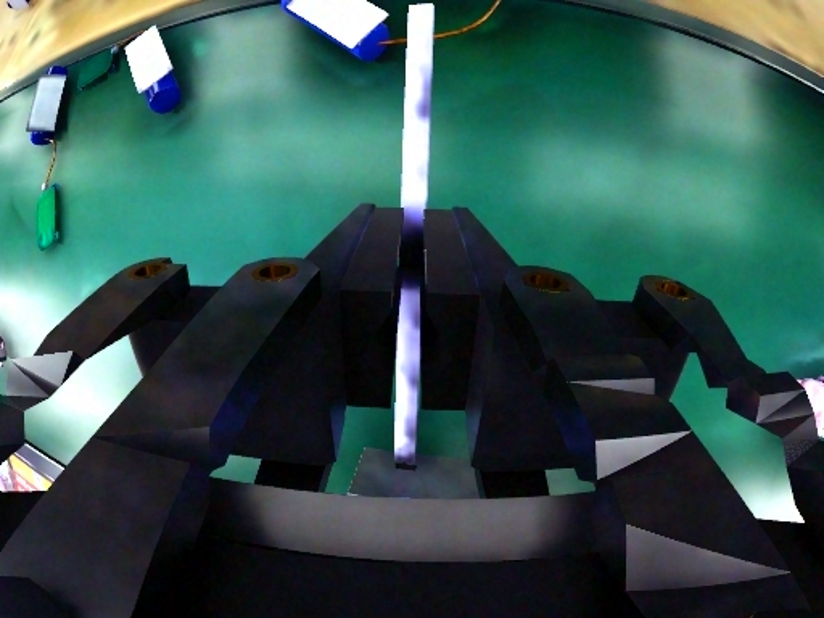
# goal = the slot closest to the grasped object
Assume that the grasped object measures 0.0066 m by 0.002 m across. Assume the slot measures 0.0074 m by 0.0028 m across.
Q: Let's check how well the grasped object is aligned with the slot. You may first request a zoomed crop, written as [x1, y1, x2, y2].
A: [340, 350, 510, 520]
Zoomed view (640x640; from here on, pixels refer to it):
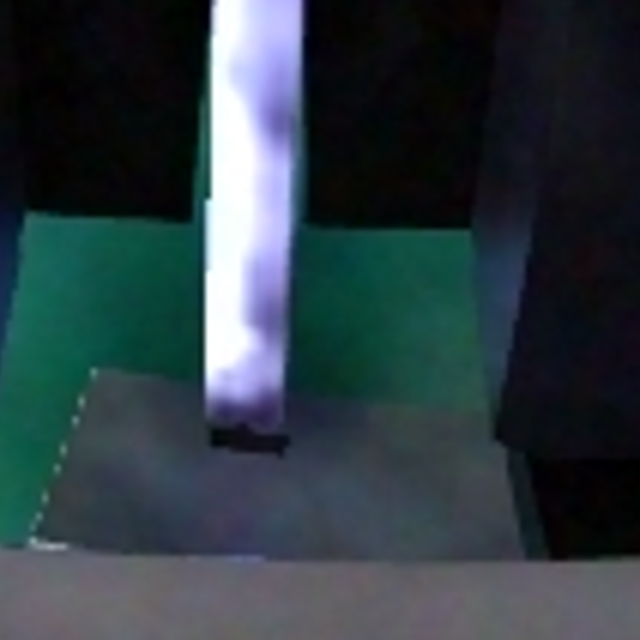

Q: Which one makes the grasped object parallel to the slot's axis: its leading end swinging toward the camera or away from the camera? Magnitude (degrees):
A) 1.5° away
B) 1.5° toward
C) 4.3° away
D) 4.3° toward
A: C

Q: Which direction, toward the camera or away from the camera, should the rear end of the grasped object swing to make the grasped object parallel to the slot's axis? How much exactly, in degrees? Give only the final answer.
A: Toward, 4.3°

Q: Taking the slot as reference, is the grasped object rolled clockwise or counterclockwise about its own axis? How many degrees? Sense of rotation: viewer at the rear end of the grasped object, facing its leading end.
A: Unclear from this view: probably between 10.0° clockwise and 19.0° counterclockwise. A closer look or another angle would help.

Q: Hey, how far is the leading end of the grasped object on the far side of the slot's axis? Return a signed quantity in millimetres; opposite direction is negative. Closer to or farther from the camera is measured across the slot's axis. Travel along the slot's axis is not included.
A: 0

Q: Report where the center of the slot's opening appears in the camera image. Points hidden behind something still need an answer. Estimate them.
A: (246, 440)

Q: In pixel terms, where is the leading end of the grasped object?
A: (244, 417)

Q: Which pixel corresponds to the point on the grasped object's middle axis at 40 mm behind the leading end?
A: (259, 13)

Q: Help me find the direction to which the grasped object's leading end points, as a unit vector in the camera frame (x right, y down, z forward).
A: [-0.04, 0.95, 0.30]

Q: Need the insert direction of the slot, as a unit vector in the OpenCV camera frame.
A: [-0.03, 0.93, 0.37]

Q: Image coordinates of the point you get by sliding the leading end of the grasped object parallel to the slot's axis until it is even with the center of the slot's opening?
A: (244, 438)

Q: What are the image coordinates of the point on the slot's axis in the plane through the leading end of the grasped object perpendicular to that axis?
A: (246, 420)

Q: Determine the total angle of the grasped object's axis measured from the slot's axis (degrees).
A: 4.3°
